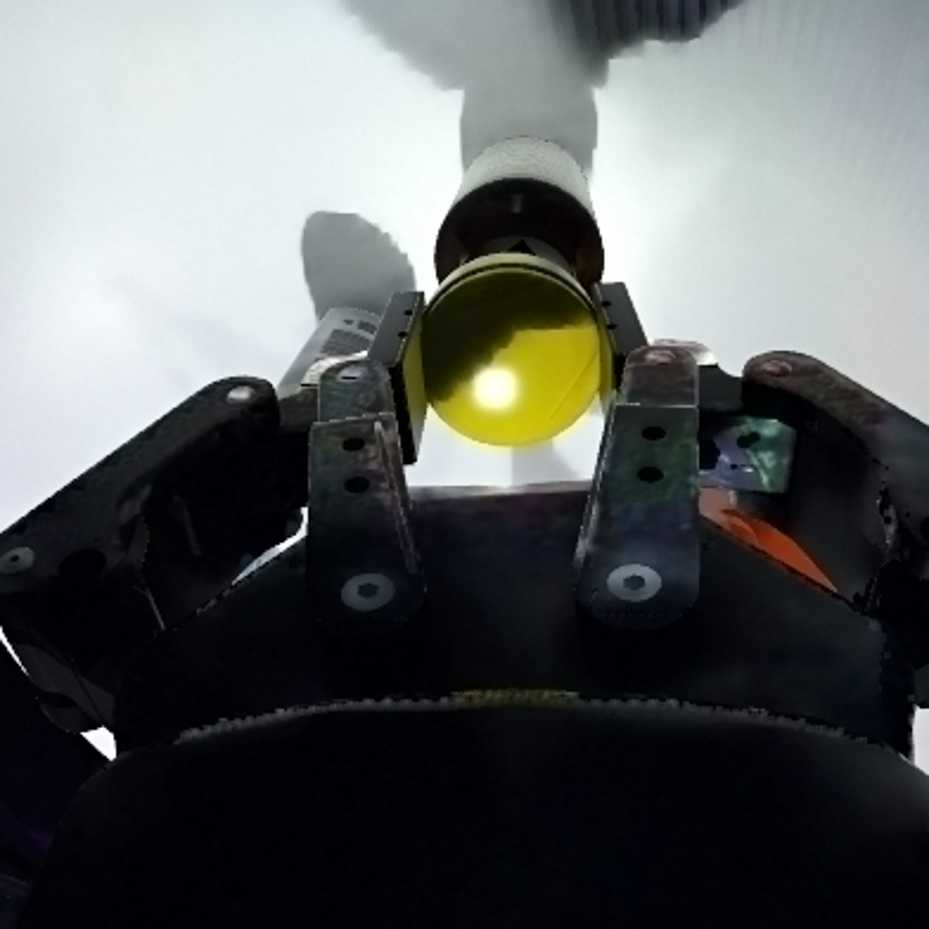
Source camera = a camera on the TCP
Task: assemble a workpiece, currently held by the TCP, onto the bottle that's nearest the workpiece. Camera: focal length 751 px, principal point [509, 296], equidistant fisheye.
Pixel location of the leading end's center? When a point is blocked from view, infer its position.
[509, 340]
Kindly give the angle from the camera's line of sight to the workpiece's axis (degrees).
19.4°
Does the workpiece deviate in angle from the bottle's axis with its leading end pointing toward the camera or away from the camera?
Away
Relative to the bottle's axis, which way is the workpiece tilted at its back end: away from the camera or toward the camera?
Toward
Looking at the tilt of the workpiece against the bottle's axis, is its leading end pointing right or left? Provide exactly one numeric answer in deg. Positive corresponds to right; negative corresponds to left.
-2.3
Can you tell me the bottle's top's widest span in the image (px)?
122 px
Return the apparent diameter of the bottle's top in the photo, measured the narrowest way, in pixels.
114 px
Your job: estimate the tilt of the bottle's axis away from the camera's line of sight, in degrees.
21.1°
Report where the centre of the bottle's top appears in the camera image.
[516, 294]
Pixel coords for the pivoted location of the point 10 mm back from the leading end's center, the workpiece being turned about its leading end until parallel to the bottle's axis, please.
[507, 360]
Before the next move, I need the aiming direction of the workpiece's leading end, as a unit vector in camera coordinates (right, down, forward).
[-0.01, -0.28, 0.96]
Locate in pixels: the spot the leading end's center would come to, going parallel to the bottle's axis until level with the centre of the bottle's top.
[514, 293]
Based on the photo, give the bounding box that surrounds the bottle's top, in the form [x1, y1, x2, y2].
[455, 235, 576, 349]
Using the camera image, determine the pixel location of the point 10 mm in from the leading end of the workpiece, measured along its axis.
[510, 356]
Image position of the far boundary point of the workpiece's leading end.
[502, 421]
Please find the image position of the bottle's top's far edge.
[510, 349]
